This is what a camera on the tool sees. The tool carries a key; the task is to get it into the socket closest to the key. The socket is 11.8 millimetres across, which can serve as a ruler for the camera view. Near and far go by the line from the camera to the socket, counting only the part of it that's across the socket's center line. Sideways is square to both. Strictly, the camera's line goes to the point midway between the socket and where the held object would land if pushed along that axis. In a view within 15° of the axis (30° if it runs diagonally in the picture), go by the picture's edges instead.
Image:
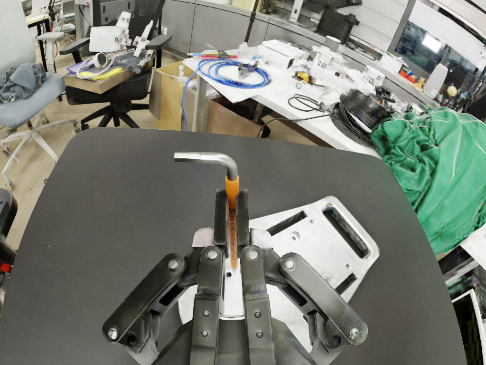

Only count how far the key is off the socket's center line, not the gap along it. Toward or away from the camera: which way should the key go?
Toward the camera
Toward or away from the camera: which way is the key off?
Away from the camera
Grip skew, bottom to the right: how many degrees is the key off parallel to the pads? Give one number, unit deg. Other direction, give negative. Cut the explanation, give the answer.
-1
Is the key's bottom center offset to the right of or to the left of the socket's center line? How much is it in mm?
3.2 mm right
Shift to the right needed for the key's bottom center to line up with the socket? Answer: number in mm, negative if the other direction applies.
-3.2
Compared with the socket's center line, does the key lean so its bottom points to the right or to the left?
right
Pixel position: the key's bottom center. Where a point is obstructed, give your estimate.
(234, 269)
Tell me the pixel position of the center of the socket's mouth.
(229, 272)
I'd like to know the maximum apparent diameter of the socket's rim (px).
11
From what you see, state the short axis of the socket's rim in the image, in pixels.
10
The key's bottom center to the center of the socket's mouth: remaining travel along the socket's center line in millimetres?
Can't tell exactly from this far: probably 0 to 27 mm. A closer look would settle it.
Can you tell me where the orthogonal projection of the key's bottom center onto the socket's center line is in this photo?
(230, 269)
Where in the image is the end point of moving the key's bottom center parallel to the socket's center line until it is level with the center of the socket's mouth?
(233, 272)
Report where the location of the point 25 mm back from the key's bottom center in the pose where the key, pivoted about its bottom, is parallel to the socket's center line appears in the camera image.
(238, 260)
